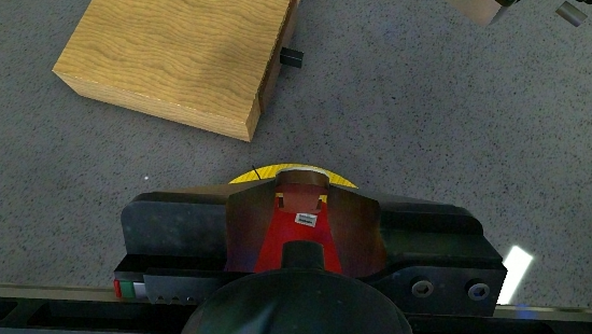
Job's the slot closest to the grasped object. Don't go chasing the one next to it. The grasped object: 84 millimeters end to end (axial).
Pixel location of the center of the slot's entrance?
(306, 218)
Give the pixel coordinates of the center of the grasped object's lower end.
(299, 212)
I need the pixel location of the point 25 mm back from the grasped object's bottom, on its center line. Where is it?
(299, 204)
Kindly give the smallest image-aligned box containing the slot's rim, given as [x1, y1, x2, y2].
[296, 212, 315, 225]
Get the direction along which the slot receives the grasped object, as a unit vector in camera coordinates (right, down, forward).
[-0.04, 0.29, 0.96]
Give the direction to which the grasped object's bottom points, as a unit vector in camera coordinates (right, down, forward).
[-0.03, 0.29, 0.96]
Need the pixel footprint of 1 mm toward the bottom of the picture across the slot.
1.4
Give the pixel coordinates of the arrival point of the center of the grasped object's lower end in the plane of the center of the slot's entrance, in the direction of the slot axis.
(298, 213)
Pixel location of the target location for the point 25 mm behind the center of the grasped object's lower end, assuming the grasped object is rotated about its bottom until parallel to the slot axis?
(300, 204)
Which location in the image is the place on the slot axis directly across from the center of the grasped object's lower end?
(306, 217)
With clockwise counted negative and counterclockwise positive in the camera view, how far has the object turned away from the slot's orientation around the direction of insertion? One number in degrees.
+12°
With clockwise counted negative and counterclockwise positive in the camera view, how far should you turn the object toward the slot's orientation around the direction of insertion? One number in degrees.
-12°
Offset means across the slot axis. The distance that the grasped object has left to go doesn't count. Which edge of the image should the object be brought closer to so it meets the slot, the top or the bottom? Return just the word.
bottom
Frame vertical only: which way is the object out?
Toward the top
